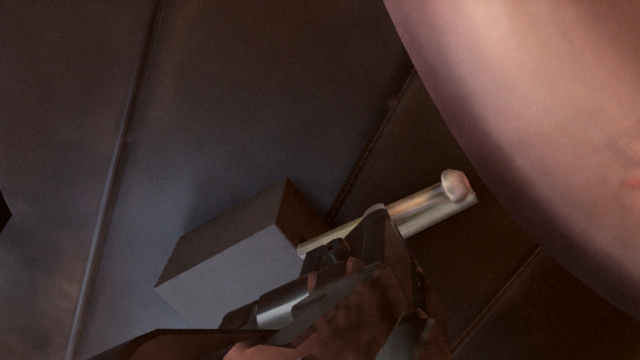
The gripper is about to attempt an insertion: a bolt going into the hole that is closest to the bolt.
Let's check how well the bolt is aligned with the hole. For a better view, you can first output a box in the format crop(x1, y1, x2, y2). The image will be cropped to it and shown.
crop(280, 190, 380, 290)
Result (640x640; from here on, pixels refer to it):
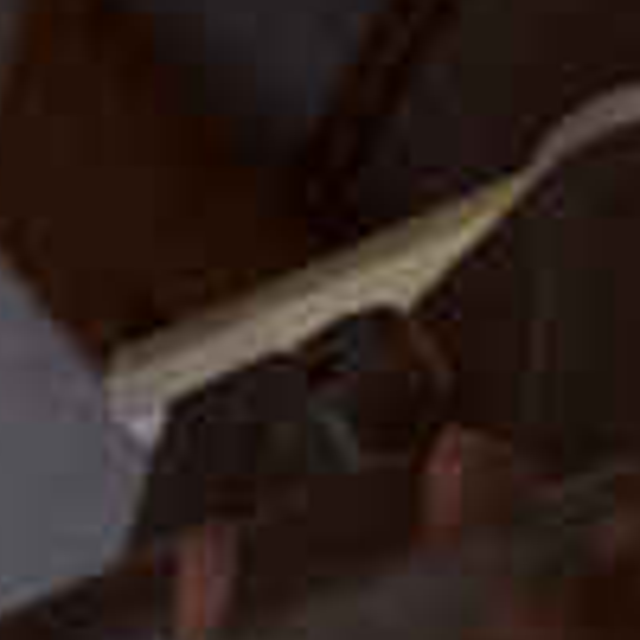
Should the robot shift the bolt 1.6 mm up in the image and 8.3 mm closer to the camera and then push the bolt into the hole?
Not yet. That move goes the wrong way. Tilt the bolt's back end 3° up in the image and 5° farther from the camera, pivoting on its leading end. Move the bolt 1.6 mm up in the image and 8.3 mm farther from the camera. Then guide it straight in.
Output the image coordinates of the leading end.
(134, 400)
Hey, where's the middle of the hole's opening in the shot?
(160, 350)
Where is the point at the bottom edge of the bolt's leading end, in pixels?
(155, 448)
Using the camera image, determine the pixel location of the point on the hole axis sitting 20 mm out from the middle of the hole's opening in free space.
(496, 179)
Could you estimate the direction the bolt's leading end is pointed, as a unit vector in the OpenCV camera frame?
[-0.81, 0.40, 0.42]
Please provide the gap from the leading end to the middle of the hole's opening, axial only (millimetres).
1.4 mm
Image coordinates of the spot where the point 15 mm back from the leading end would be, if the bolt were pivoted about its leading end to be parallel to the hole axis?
(396, 268)
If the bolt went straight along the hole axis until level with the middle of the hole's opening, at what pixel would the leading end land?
(111, 412)
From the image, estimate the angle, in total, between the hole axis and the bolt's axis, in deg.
6°
